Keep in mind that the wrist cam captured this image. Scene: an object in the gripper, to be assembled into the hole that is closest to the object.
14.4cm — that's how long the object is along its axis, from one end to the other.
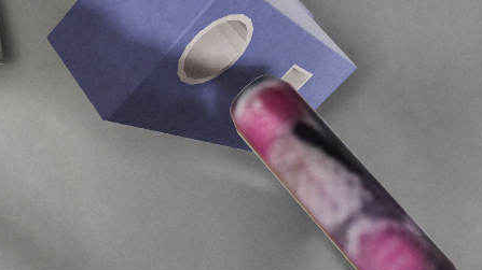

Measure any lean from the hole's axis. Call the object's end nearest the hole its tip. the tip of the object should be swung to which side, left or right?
right
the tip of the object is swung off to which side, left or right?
left
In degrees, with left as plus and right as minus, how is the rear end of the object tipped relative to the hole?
-2°
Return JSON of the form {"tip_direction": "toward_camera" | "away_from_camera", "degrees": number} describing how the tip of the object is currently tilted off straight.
{"tip_direction": "toward_camera", "degrees": 7}
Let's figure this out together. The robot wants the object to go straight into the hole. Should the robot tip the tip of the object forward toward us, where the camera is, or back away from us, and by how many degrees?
Back away from us, 7 degrees.
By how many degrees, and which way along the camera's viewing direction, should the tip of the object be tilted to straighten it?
7° away from the camera
